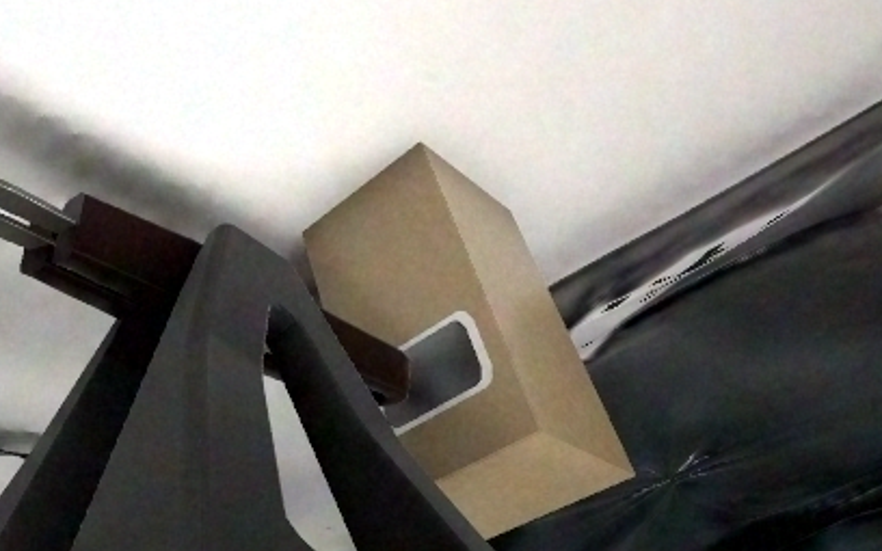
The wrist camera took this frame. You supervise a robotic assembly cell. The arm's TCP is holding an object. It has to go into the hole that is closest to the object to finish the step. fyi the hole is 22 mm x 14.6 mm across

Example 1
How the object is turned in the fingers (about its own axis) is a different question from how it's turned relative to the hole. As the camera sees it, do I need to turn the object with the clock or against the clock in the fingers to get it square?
against
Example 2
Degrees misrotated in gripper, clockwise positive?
+22°
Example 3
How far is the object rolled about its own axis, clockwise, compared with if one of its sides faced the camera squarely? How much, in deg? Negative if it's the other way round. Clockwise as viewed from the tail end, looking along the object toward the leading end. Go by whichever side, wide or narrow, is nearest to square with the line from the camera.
-25
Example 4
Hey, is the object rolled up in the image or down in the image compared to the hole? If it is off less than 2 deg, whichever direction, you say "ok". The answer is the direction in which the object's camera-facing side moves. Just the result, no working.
Down
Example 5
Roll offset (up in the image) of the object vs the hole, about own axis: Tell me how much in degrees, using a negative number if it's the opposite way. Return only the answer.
-24
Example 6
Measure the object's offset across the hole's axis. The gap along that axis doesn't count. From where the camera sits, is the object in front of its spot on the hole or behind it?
in front
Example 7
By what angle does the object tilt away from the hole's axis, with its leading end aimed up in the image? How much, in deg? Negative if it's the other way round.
-1
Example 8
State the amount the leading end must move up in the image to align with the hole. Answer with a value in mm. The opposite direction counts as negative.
4.9
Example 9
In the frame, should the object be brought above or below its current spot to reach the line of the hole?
Above
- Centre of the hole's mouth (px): (425, 374)
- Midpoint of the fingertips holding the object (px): (209, 278)
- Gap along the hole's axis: 12.4 mm
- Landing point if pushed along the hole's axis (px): (428, 404)
